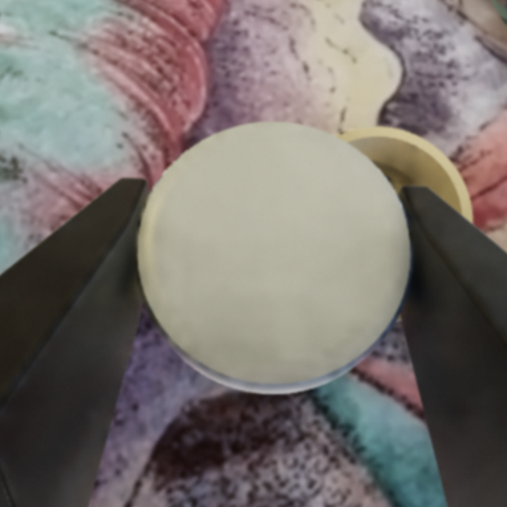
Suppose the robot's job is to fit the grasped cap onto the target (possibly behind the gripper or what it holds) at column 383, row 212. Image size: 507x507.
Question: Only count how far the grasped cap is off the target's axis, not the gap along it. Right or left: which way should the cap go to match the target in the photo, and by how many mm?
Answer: Right, 21 mm

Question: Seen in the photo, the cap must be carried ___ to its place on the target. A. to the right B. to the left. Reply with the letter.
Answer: A

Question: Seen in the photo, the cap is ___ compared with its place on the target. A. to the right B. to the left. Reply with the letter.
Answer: B

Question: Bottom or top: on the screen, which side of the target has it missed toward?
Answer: bottom

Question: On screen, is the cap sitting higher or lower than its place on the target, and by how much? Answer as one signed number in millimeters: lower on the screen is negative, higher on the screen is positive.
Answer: -11 mm

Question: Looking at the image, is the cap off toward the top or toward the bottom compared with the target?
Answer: It's off toward the bottom of the image.

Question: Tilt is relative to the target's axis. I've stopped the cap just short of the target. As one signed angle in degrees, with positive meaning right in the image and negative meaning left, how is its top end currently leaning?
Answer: -2°

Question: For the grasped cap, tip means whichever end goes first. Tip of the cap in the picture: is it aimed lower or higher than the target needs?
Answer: lower
